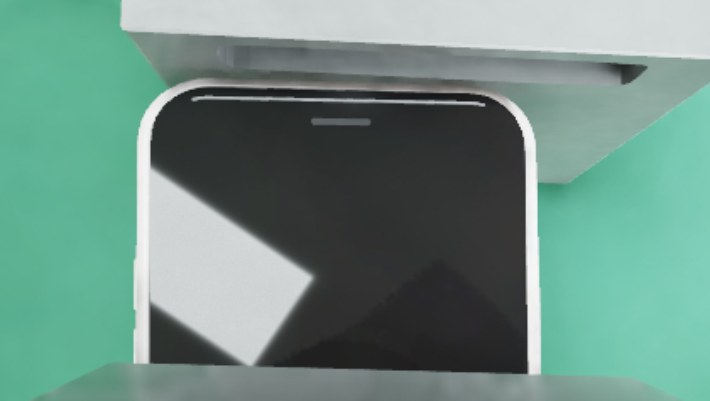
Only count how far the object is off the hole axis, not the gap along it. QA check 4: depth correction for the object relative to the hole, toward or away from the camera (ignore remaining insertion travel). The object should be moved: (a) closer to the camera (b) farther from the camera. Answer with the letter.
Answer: a

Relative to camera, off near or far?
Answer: Far

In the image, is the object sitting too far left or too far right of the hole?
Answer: Left

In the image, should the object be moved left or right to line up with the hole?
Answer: Right
